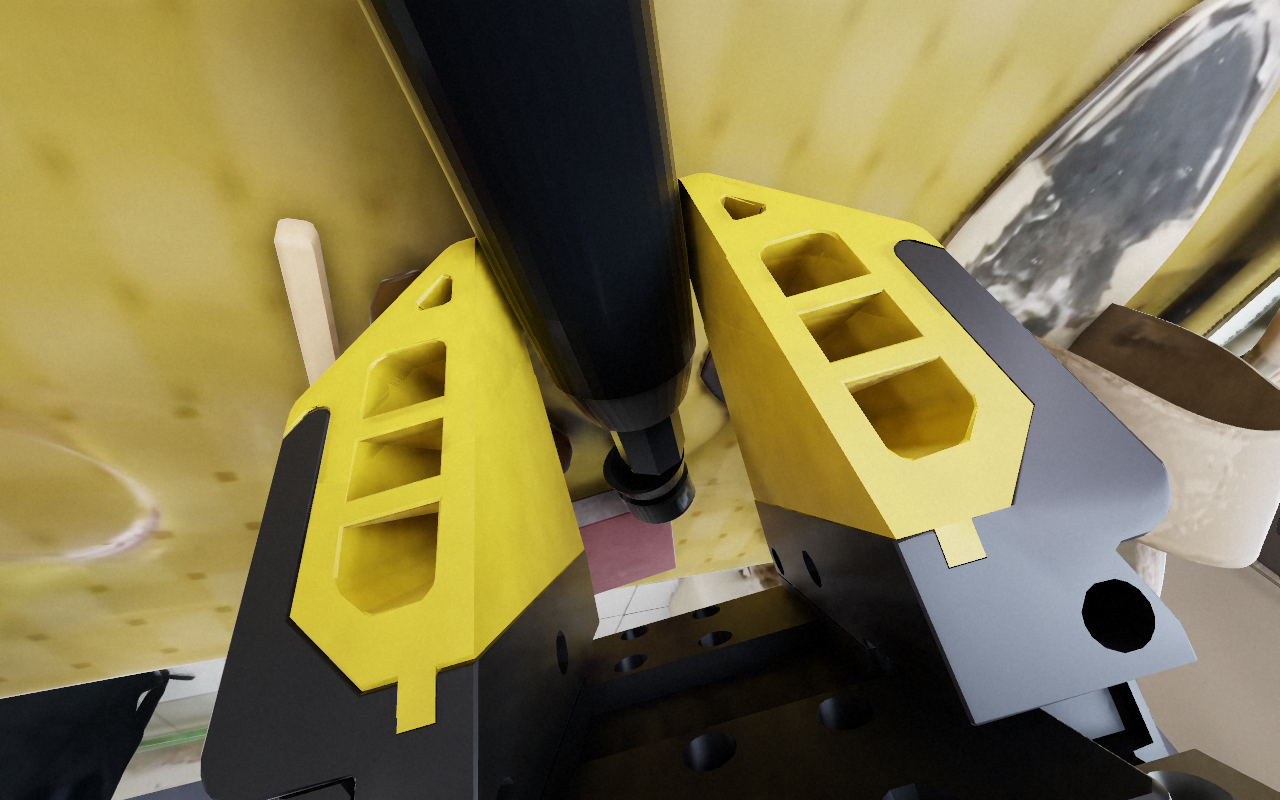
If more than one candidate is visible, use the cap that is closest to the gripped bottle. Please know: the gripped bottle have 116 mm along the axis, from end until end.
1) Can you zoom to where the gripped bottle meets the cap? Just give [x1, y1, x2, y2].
[470, 230, 820, 580]
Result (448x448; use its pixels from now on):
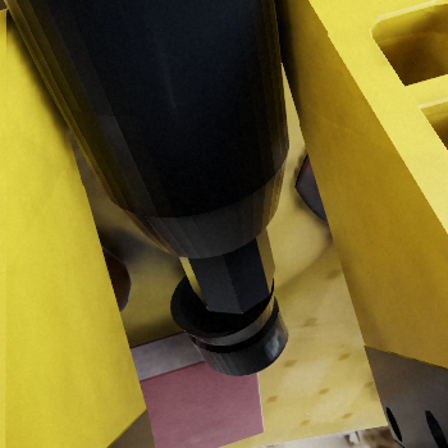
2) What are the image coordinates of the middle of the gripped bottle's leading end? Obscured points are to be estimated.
[234, 279]
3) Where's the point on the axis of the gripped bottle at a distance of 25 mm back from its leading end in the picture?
[210, 201]
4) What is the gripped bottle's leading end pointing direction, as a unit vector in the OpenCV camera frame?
[0.20, 0.67, 0.72]
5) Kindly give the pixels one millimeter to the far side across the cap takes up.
3.3
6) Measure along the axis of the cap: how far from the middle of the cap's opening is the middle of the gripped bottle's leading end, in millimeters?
10 mm
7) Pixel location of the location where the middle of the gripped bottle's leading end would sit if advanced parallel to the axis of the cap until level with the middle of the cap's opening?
[244, 303]
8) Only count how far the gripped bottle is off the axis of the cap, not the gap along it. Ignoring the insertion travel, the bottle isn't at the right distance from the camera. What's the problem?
It's too close to the camera.
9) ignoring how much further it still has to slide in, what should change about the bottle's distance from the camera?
make it farther
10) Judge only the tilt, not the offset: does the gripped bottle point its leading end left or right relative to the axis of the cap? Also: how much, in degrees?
Left, 4°
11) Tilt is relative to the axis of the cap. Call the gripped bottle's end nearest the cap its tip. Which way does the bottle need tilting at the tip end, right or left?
Right
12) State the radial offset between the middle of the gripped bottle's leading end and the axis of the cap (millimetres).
7 mm
